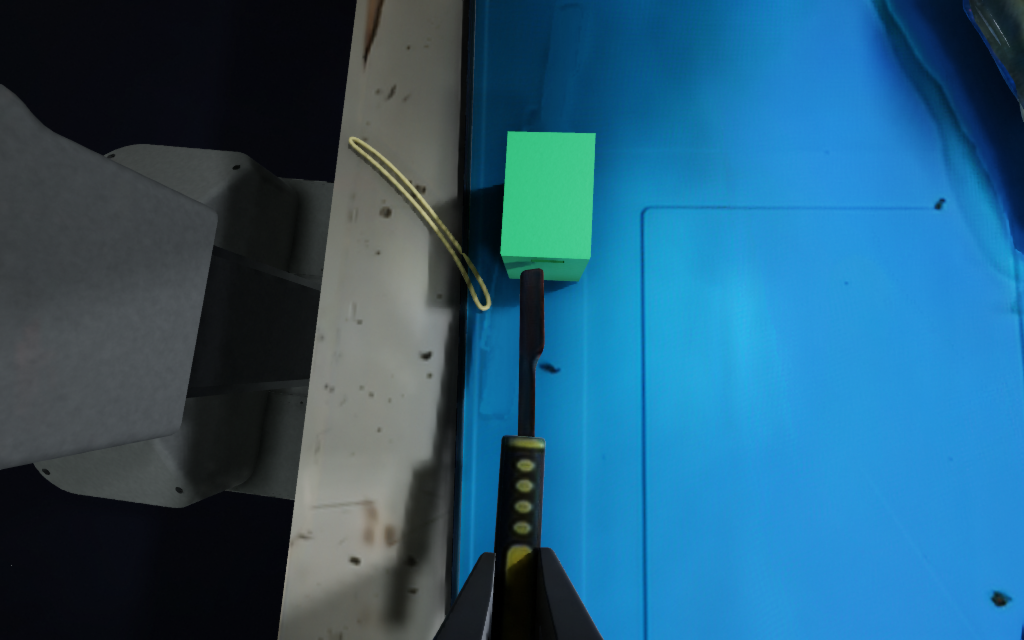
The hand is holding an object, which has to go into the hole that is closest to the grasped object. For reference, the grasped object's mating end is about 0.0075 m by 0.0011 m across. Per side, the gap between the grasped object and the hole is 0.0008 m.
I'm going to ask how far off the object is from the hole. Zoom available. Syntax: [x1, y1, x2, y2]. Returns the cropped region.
[460, 230, 630, 400]
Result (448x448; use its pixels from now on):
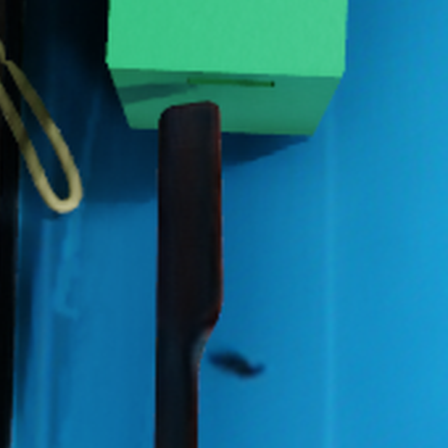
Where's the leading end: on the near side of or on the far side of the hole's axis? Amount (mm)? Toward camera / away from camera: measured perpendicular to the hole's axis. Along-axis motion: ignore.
0.5 mm to the near side
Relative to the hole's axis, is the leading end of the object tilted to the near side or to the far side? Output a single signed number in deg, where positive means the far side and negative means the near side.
7
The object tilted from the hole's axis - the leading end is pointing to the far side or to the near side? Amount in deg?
7° to the far side
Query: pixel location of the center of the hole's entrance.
(230, 82)
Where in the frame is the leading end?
(191, 101)
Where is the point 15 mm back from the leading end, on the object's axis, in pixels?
(184, 242)
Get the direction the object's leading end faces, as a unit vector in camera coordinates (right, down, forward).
[0.06, -0.97, 0.22]
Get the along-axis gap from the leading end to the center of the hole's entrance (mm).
2.3
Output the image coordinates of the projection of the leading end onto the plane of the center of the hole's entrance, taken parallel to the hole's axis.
(193, 79)
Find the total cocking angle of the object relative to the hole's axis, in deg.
7
